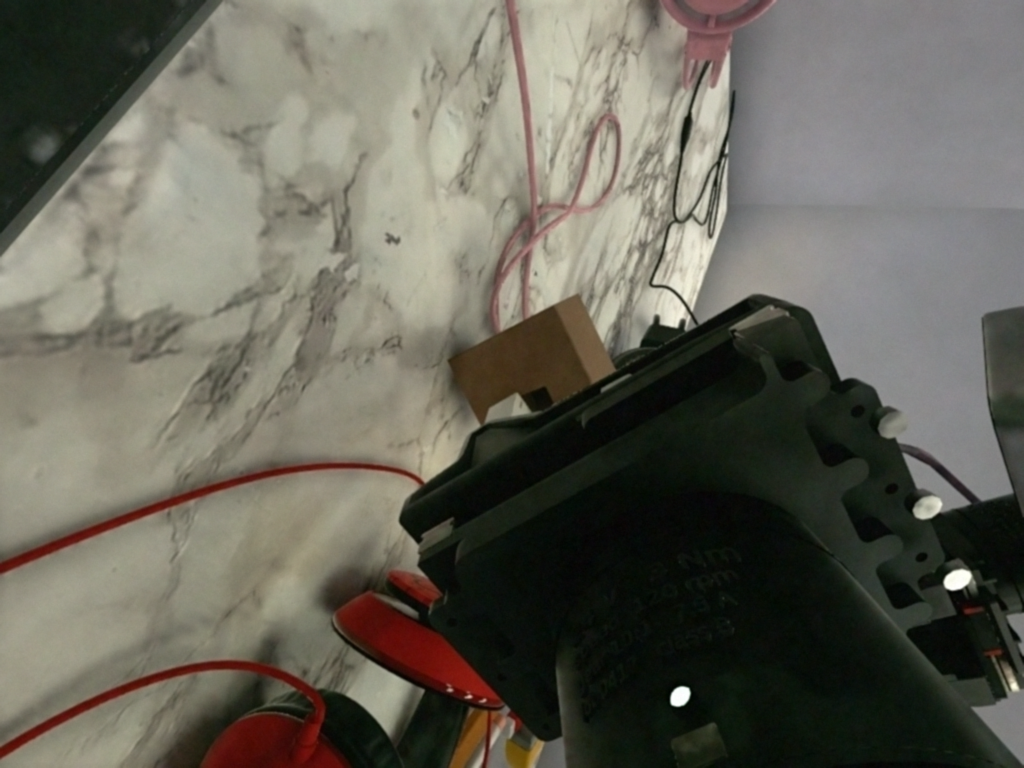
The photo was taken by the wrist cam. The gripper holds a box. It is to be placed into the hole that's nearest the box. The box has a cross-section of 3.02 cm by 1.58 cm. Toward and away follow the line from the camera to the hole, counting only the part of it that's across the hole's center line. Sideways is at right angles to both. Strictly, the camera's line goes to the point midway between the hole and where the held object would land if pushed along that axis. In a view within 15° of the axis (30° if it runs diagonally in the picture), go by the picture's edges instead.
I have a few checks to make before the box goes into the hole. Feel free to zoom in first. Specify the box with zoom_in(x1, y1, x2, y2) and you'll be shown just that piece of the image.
zoom_in(420, 320, 600, 500)
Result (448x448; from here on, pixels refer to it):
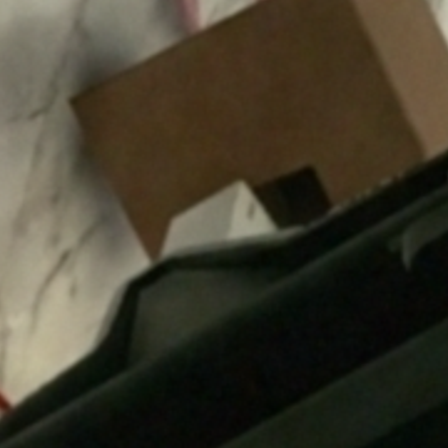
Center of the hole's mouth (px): (311, 255)
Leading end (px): (252, 260)
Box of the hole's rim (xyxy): [237, 164, 388, 340]
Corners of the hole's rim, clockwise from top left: (237, 193), (311, 164), (388, 318), (310, 340)
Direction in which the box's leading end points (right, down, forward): [0.11, -0.41, 0.91]
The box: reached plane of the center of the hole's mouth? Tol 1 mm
No
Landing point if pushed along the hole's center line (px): (302, 220)
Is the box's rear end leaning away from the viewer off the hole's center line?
No
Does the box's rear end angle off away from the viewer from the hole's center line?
No
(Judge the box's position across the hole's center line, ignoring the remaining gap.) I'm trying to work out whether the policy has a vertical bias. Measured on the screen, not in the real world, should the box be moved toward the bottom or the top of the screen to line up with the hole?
Bottom
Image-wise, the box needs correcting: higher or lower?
Lower
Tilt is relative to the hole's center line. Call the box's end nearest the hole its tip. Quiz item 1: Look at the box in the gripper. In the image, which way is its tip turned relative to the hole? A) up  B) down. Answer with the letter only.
A
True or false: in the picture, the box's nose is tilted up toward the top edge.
True
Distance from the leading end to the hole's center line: 7.5 mm
